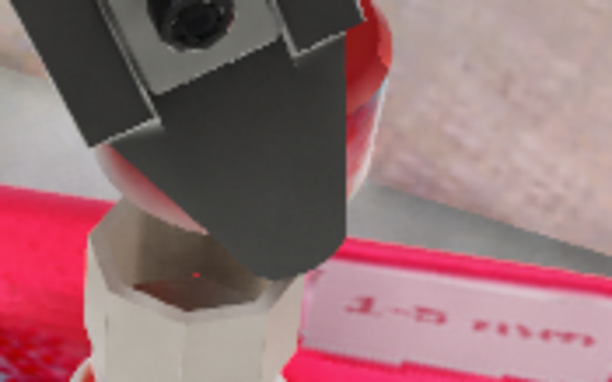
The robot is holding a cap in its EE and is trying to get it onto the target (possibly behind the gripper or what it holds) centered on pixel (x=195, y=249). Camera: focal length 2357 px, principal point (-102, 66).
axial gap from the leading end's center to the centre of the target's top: 7.2 mm

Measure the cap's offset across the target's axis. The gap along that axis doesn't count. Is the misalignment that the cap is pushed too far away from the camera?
Yes
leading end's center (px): (228, 140)
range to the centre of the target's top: 19.5 cm
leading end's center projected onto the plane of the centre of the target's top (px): (222, 206)

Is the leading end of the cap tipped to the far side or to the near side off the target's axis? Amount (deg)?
4° to the far side

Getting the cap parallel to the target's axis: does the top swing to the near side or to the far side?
far side

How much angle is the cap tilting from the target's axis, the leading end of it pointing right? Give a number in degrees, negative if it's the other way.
-2
